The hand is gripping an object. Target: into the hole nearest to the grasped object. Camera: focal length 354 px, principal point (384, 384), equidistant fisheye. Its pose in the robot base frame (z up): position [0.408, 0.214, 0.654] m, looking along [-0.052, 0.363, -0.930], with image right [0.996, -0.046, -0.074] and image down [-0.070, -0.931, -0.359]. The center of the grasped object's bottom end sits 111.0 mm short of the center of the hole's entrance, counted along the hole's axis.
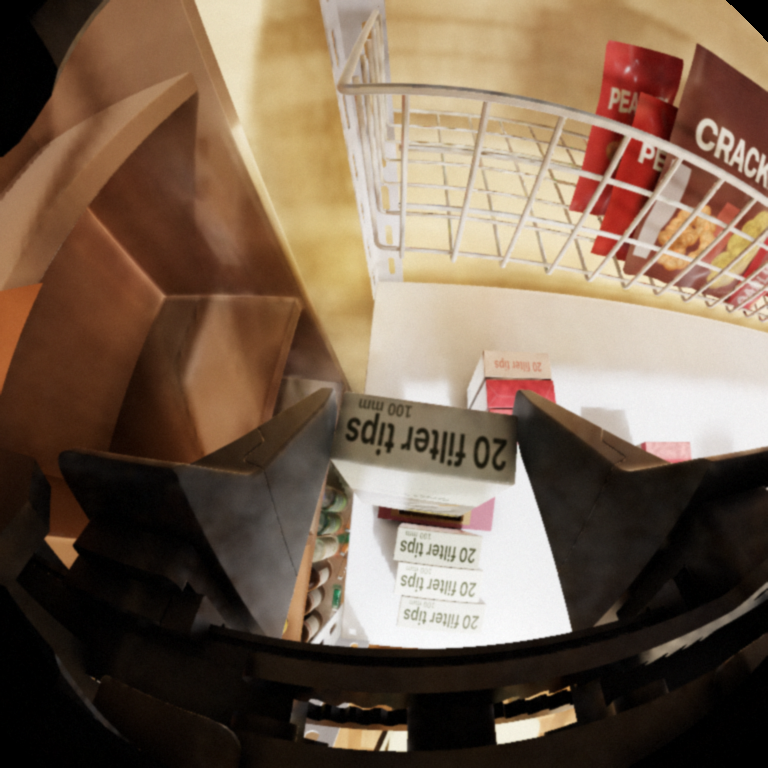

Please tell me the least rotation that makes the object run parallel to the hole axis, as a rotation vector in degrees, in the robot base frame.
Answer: [5, -3, 0]
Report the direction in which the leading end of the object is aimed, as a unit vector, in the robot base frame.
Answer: [-0.04, -0.09, -0.99]
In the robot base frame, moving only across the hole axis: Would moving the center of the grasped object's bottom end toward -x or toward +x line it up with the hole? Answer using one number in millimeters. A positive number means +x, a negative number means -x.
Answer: 17
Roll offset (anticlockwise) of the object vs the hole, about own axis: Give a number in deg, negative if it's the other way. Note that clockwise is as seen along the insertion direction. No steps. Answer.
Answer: -1
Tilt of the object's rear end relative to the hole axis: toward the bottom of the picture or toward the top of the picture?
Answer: up
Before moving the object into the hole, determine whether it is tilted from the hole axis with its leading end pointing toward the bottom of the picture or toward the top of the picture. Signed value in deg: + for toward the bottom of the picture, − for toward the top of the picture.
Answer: 5
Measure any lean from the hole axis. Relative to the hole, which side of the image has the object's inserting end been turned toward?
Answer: Left
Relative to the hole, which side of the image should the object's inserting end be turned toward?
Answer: Right
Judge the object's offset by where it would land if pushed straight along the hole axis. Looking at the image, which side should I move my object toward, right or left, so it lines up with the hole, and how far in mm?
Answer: Right, 17 mm
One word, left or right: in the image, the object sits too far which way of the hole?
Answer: left
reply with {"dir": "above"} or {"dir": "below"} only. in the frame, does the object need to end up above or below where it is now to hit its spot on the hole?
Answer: {"dir": "below"}
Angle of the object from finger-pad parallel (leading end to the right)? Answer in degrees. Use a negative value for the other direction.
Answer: 0
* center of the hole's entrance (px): (432, 504)
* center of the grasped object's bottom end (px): (412, 491)
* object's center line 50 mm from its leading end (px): (418, 473)
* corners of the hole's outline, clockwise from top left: (401, 486), (466, 494), (462, 521), (397, 513)
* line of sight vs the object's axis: 10°
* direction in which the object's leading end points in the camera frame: [0.03, 0.45, 0.89]
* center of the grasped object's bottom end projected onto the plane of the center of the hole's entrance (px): (412, 499)
